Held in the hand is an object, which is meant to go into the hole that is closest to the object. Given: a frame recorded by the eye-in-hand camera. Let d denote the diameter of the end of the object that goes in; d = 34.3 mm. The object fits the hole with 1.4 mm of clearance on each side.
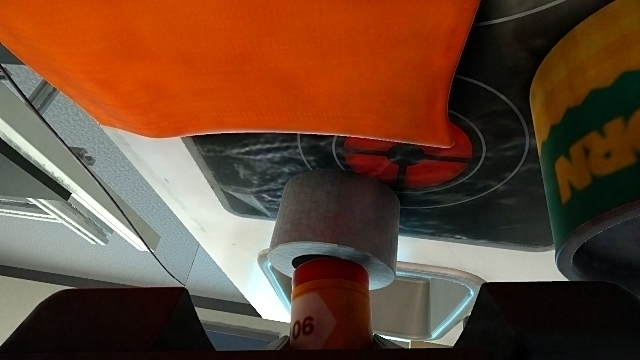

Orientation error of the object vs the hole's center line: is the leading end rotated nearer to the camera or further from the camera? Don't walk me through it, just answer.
further

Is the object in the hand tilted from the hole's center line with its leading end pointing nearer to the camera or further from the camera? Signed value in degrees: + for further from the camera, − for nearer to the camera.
+8.8

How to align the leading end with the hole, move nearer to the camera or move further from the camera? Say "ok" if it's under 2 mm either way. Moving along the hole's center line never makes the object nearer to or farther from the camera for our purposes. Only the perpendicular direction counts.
further

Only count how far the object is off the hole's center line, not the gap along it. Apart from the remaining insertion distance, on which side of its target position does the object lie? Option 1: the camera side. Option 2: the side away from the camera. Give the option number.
1

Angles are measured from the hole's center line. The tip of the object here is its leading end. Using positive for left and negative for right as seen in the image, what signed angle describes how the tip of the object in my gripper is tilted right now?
9.0°
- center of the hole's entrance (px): (330, 269)
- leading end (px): (330, 273)
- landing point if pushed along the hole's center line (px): (331, 265)
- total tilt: 12.5°
